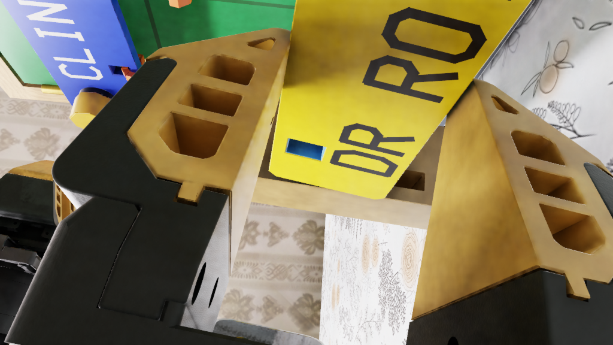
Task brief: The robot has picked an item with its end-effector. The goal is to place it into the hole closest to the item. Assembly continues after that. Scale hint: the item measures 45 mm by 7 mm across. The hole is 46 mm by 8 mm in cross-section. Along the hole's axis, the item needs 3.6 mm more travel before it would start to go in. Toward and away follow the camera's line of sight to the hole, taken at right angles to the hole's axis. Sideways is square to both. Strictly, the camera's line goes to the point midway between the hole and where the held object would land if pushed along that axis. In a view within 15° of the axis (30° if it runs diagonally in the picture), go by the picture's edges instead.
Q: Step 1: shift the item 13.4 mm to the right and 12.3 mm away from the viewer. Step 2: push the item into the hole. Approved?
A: Not yet. Swing the item's rear end 5 deg toward the viewer, pivoting on its leading end. Twist it 4 deg anticlockwise, as seen from its rear end. Then make that move, and push it straight in.

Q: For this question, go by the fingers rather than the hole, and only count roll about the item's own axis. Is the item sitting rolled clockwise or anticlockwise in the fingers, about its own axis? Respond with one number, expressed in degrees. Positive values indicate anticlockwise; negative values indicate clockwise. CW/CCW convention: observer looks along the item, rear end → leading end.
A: 0
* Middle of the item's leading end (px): (327, 180)
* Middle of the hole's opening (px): (368, 172)
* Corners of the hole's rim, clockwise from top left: (313, 154), (425, 172), (424, 191), (310, 172)
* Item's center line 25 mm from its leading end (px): (340, 148)
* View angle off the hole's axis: 26 deg
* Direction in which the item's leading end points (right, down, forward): [-0.15, 0.45, 0.88]
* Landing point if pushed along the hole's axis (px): (325, 183)
